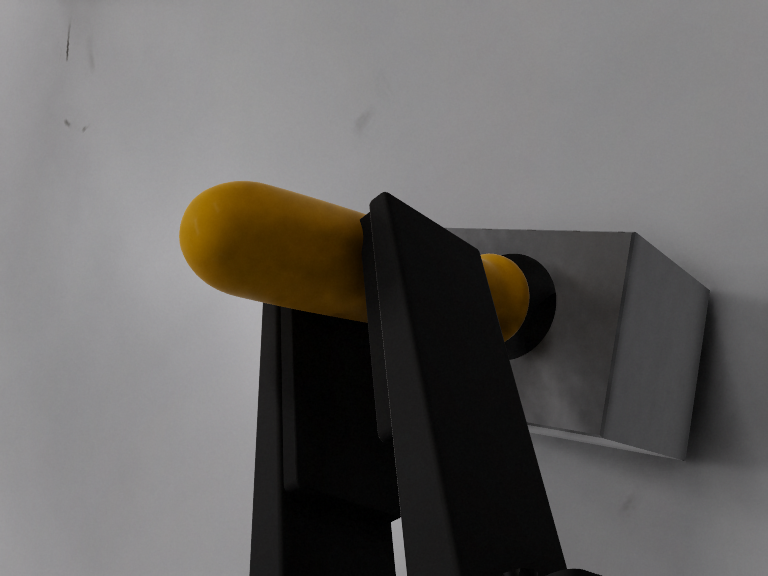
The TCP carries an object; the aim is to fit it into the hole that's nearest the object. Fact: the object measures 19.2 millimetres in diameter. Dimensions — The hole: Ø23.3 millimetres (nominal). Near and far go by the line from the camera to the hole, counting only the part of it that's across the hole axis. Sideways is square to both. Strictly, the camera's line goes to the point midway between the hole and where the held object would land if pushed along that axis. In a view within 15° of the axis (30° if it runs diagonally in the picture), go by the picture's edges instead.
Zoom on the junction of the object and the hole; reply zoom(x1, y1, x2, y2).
zoom(260, 60, 630, 430)
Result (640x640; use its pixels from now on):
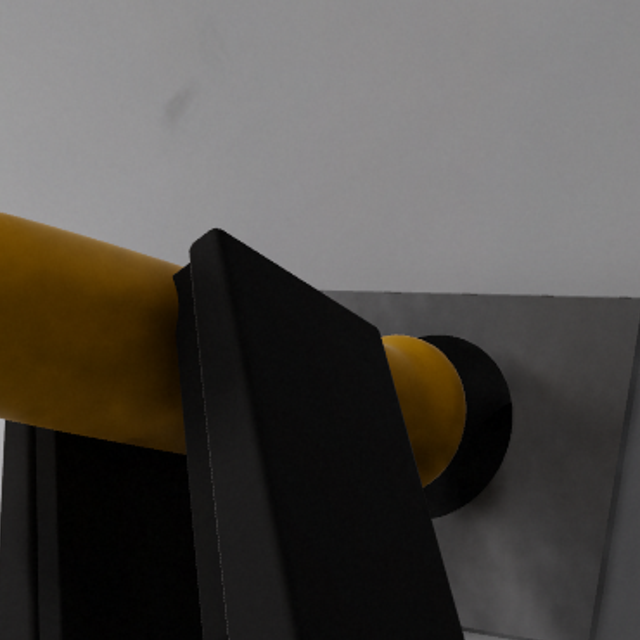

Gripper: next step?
Tilt the object's tail end 6 deg toward the top of the picture, pivoting on its leading end. Then slide it straight in.
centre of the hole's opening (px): (425, 426)
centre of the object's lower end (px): (402, 417)
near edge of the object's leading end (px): (464, 447)
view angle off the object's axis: 35 deg
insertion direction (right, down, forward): [0.59, 0.24, 0.77]
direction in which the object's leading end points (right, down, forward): [0.66, 0.15, 0.74]

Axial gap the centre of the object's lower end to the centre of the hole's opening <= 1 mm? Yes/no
no
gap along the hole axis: 0.0053 m
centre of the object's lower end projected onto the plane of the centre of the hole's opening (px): (423, 427)
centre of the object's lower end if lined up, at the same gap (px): (403, 416)
